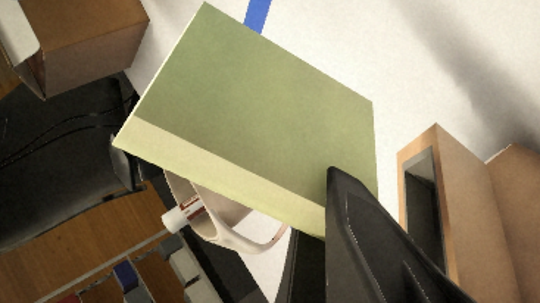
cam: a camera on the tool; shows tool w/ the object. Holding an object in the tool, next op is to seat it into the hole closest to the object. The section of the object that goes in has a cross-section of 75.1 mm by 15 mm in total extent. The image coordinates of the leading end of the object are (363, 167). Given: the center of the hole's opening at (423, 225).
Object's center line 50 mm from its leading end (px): (248, 96)
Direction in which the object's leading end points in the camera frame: [0.77, 0.53, 0.36]
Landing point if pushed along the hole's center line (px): (425, 213)
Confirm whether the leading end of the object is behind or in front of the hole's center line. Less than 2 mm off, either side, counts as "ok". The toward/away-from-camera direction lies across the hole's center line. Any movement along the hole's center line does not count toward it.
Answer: Behind
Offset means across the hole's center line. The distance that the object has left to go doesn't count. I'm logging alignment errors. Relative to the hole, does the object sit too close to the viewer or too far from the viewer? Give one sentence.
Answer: It sits too far from the viewer.
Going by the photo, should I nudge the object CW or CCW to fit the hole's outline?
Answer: Nudge it 2° CW.
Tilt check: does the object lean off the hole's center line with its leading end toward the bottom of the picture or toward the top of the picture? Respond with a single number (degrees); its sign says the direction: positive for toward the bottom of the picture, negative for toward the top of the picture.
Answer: -5
